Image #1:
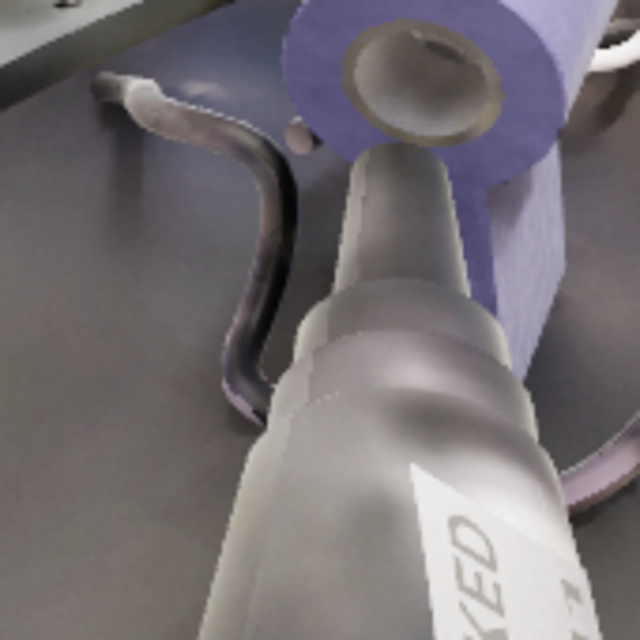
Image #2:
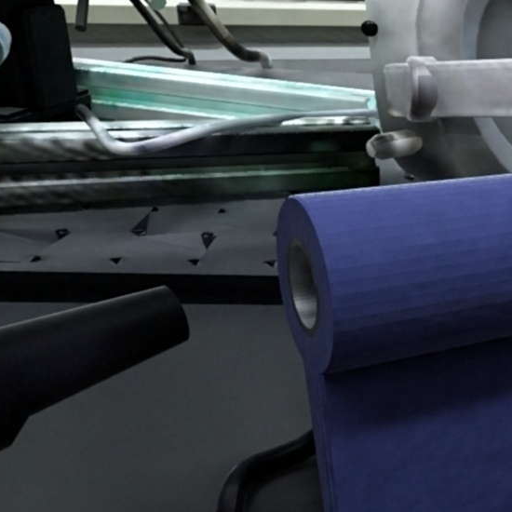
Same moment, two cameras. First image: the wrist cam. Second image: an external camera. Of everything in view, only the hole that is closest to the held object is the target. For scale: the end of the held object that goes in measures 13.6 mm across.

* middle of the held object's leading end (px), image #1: (399, 174)
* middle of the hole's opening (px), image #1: (421, 84)
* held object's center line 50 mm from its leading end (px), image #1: (401, 507)
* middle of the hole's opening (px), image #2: (302, 286)
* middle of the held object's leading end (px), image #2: (175, 313)
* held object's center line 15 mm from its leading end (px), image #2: (85, 347)
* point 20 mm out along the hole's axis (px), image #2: (191, 303)
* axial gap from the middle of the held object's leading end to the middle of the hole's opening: 23.2 mm
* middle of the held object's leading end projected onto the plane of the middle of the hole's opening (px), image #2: (307, 292)
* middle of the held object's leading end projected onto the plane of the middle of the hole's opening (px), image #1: (448, 89)

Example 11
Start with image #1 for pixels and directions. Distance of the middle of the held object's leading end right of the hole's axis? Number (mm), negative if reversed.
+3.0

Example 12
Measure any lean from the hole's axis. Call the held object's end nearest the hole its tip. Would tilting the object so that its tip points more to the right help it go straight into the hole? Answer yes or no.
yes

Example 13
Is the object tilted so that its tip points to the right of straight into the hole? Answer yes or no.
no

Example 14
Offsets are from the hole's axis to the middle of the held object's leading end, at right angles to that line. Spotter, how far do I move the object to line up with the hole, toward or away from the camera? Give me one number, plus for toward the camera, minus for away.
-1.2 mm

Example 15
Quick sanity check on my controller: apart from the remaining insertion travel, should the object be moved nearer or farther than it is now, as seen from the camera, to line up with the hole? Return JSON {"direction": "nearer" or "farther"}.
{"direction": "farther"}

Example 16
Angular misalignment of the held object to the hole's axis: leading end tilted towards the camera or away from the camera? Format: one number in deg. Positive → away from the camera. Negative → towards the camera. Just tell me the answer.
-1.1

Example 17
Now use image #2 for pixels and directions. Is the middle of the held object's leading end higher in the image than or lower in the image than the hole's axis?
lower

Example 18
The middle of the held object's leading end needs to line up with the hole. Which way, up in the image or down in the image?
up
